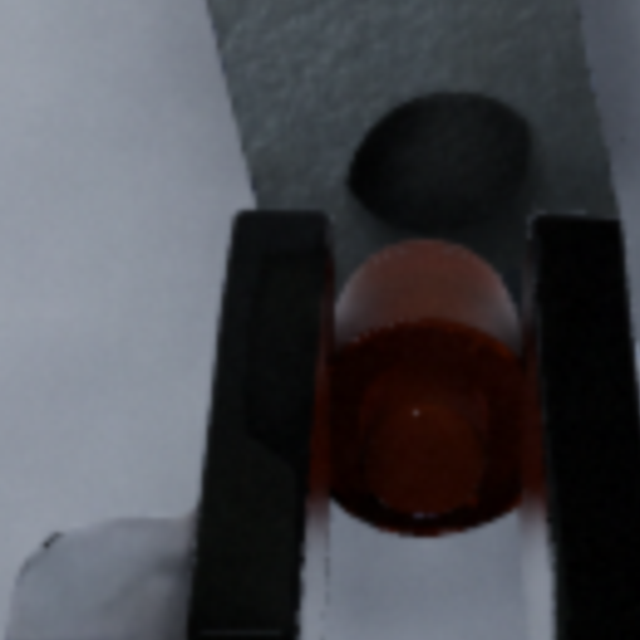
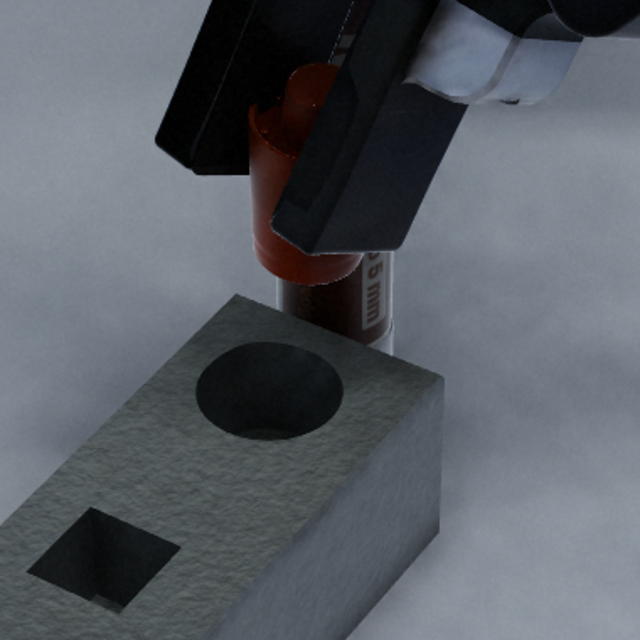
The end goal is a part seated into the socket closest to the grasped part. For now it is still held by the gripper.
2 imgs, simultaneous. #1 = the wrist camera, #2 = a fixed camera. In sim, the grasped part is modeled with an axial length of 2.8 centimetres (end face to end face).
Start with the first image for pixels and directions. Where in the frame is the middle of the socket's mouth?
[453, 192]
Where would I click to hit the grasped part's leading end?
[425, 319]
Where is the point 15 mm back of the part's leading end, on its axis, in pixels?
[424, 389]
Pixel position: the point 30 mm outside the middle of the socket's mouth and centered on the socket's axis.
[492, 304]
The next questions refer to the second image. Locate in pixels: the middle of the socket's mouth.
[268, 390]
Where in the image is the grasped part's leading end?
[308, 247]
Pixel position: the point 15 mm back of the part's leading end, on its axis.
[315, 162]
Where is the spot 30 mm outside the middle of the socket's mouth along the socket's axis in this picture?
[266, 220]
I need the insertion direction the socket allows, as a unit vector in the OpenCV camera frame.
[0.02, 0.72, 0.69]
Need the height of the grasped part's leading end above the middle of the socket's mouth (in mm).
27
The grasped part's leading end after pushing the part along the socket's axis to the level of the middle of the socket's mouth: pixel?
[308, 399]
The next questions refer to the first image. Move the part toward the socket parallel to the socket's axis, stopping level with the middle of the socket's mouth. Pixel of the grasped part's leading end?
[399, 217]
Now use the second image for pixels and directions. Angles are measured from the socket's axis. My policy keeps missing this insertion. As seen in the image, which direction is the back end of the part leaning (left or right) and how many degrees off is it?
Right, 3.6 degrees
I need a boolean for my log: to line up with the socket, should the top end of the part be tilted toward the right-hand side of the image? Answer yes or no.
no
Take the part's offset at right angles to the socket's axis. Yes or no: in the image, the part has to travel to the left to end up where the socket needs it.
Yes
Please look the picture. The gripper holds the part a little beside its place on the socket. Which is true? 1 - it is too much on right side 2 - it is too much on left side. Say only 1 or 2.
1
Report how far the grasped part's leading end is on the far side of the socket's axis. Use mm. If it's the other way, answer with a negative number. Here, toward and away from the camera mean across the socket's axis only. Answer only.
-2
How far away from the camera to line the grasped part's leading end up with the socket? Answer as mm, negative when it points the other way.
+2
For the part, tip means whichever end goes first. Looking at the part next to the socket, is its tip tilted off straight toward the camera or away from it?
Its tip is tilted off away from the camera.
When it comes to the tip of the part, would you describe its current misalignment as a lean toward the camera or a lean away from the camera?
Away
